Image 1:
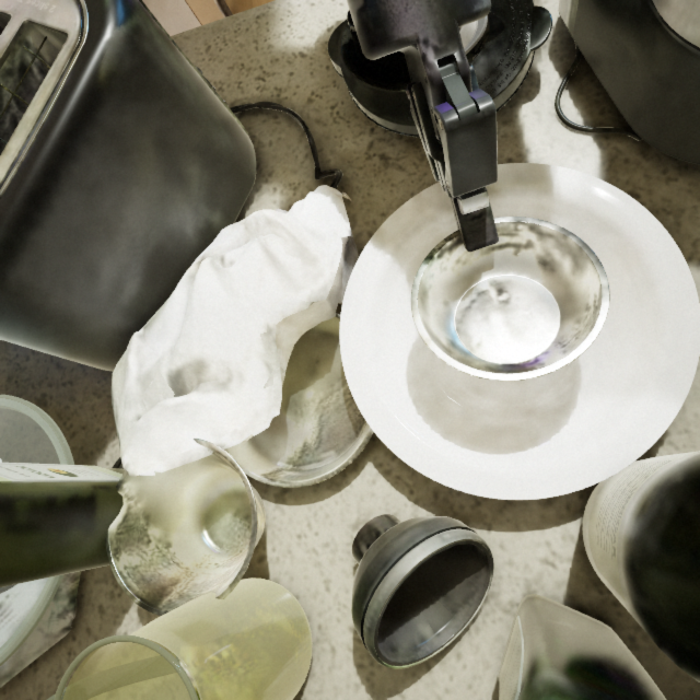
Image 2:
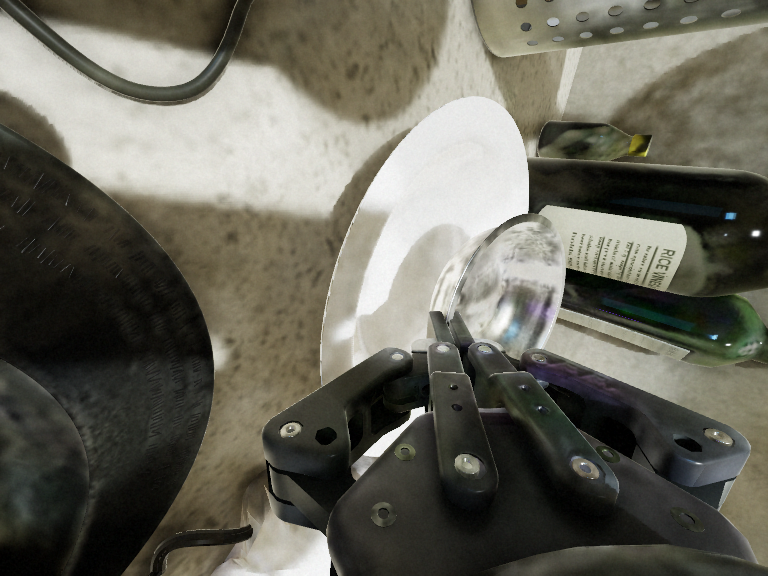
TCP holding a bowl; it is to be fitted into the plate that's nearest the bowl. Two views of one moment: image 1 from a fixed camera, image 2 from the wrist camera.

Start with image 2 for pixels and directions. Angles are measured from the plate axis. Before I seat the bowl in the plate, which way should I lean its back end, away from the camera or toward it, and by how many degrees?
Away from the camera, by 14 degrees.
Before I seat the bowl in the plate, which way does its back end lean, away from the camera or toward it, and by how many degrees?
Toward the camera, by 14 degrees.
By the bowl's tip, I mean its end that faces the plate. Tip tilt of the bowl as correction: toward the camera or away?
As correction, the tip should be tilted 14° toward the camera.
